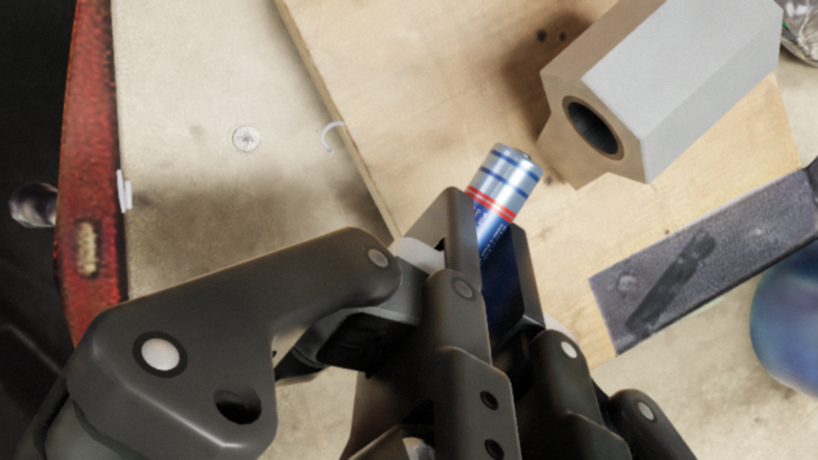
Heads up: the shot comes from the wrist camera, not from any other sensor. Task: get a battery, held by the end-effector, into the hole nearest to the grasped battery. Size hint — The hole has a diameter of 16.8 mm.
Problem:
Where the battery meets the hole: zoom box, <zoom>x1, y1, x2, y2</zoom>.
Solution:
<zoom>390, 0, 650, 260</zoom>
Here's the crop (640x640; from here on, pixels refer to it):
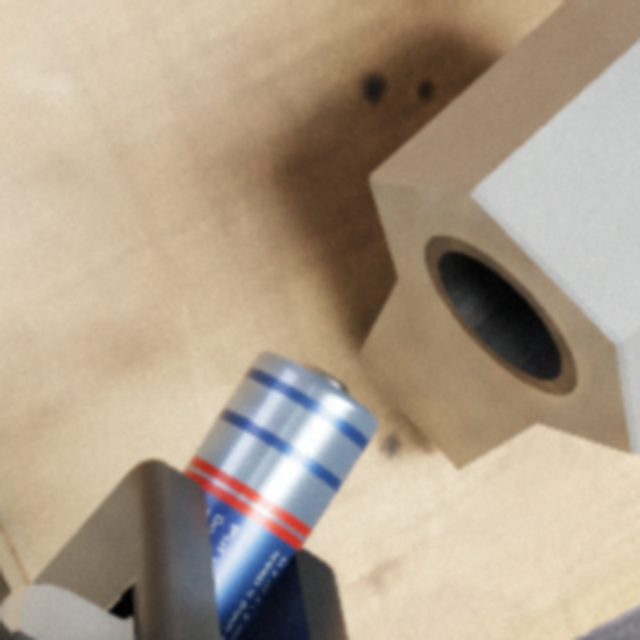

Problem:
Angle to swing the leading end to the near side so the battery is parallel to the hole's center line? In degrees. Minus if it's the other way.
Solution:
-8

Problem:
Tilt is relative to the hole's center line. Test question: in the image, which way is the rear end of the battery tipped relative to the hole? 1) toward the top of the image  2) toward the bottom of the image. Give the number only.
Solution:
2

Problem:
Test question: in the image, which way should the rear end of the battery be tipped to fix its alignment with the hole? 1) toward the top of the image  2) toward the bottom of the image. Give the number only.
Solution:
1

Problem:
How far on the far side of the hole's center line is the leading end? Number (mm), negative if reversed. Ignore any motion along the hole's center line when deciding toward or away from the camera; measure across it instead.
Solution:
-3.1

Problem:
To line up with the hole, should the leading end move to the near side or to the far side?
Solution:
far side
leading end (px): (327, 375)
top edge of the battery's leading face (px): (268, 339)
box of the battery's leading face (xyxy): [268, 338, 387, 412]
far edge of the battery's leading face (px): (320, 381)
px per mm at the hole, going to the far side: 3.6
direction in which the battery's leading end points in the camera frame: [0.53, -0.84, -0.05]
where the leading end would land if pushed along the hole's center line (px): (459, 257)
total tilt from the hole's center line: 17 deg
